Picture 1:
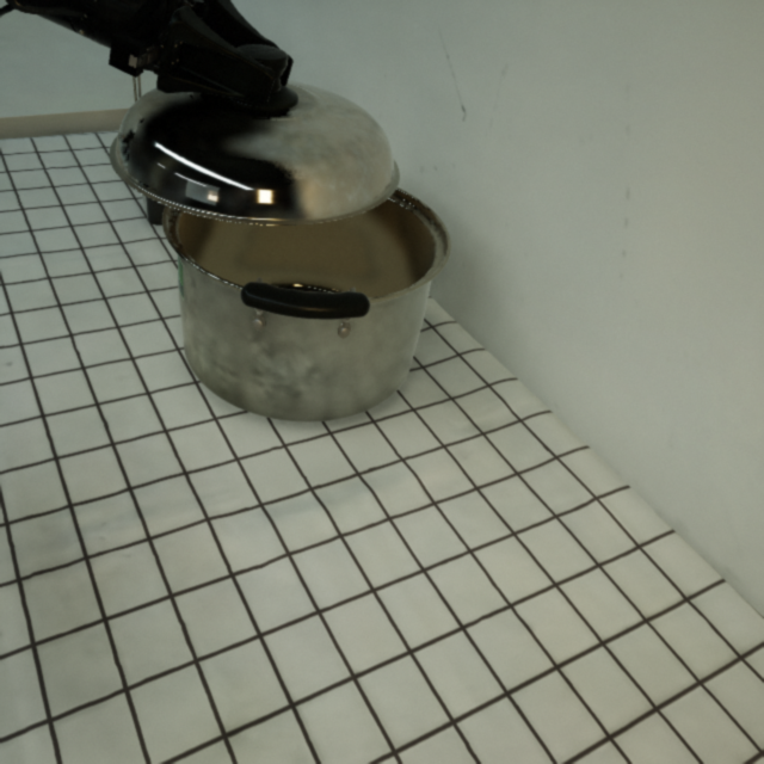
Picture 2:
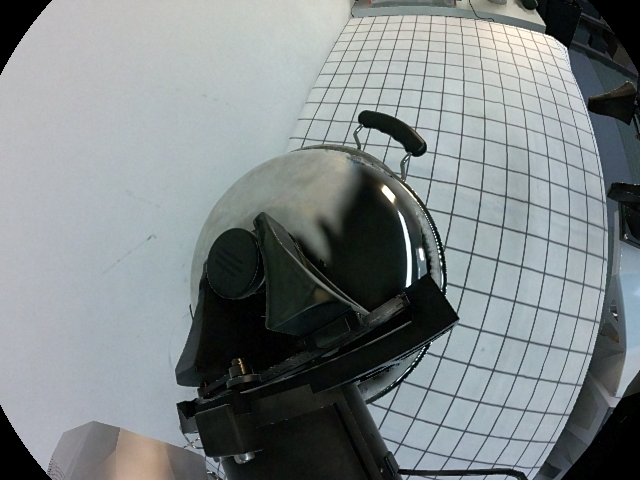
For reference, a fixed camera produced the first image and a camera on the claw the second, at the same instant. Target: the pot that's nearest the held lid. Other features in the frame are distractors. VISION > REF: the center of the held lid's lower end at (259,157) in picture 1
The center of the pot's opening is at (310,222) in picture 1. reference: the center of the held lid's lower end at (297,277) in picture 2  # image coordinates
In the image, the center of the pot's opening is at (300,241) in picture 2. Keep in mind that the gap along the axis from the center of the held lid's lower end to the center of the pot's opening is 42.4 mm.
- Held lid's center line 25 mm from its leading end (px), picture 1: (260,125)
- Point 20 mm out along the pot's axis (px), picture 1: (313,199)
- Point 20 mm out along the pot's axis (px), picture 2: (290,236)
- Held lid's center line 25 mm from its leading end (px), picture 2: (281,273)
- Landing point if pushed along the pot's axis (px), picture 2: (318,282)
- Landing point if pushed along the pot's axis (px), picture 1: (257,208)
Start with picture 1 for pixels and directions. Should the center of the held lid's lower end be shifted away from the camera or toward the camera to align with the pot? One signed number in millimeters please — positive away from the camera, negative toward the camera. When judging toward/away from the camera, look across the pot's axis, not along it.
-15.1
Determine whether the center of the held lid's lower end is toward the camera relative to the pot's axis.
No
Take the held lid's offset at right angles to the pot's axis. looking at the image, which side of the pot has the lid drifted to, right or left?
left
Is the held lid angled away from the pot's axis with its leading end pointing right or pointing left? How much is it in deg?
0°
